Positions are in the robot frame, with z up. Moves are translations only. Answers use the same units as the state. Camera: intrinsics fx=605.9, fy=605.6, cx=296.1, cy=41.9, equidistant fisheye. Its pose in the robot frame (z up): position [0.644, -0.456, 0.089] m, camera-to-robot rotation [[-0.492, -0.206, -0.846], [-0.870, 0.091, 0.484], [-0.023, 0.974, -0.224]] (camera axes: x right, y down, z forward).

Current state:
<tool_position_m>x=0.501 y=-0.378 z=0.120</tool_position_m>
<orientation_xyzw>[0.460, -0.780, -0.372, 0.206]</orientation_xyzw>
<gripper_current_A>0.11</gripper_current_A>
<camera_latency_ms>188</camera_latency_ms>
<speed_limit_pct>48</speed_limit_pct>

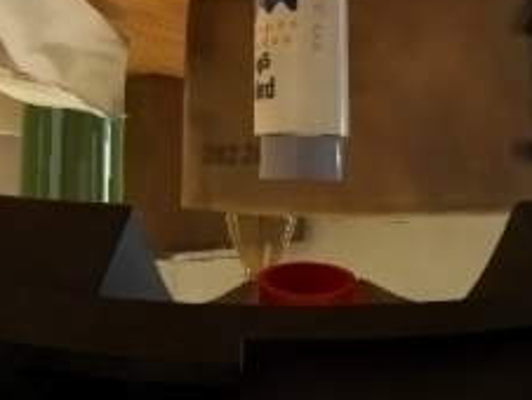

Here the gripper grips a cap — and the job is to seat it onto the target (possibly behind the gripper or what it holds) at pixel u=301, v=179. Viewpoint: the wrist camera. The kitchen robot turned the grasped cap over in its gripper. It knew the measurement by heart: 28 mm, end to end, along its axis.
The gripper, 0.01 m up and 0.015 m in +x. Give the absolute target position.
x=0.516 y=-0.378 z=0.130
